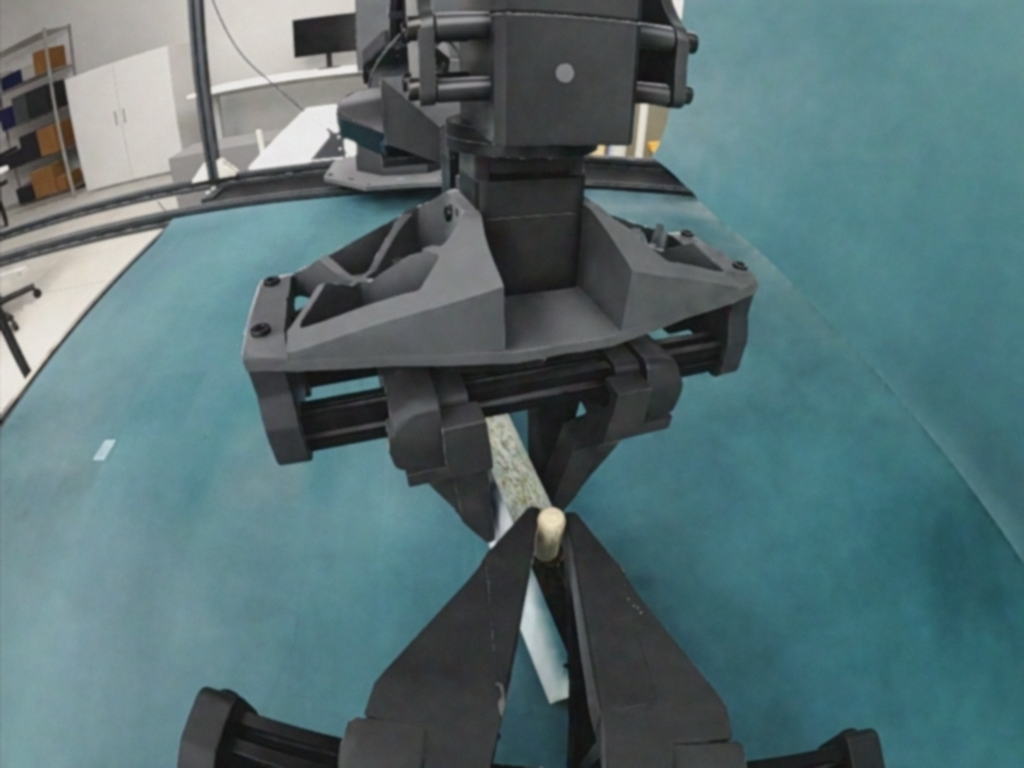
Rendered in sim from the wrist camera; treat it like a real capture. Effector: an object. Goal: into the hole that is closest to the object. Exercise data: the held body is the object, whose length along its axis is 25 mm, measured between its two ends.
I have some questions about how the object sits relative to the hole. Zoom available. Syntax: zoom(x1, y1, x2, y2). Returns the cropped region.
zoom(500, 480, 610, 590)
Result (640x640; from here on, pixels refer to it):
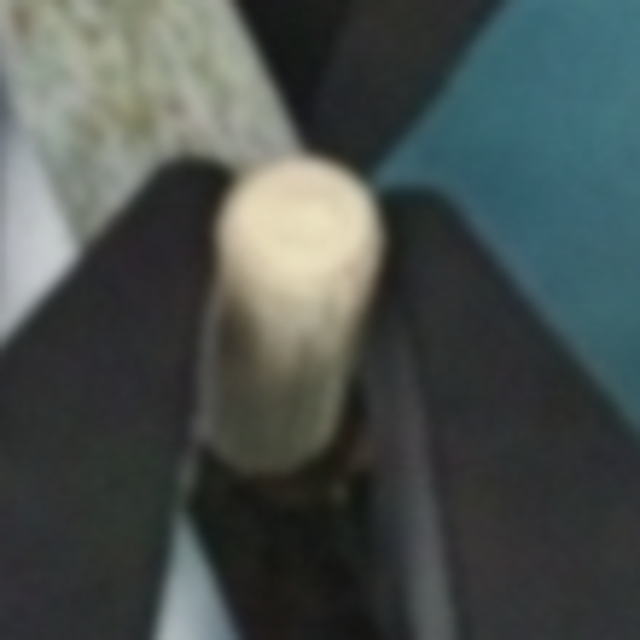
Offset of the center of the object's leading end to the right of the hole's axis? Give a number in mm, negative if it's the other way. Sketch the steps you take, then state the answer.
Bottom at (261, 422), hole at (300, 443)
Gap along the axis ≈ 1.5 mm
Pushed straight in, it lands at (259, 436)
Its miss has a component of 42.4 px left
Scale that way ≈ 17.77 px/mm
Offset = 42.4 / 17.77 = 2.4 mm
Answer: -2.4
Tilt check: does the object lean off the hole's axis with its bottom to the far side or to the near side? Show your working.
If it were straight, the object would be seen about 33° from end-on
It's seen about 26° from end-on
Its upper end leans 33 - 26 = 7° to the near side, so its bottom points to the far side
Answer: Far side
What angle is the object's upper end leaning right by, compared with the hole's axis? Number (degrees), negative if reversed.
1
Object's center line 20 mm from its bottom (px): (296, 255)
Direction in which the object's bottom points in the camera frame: [-0.03, 0.69, 0.72]
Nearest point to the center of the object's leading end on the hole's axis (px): (303, 429)
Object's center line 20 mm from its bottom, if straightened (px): (295, 214)
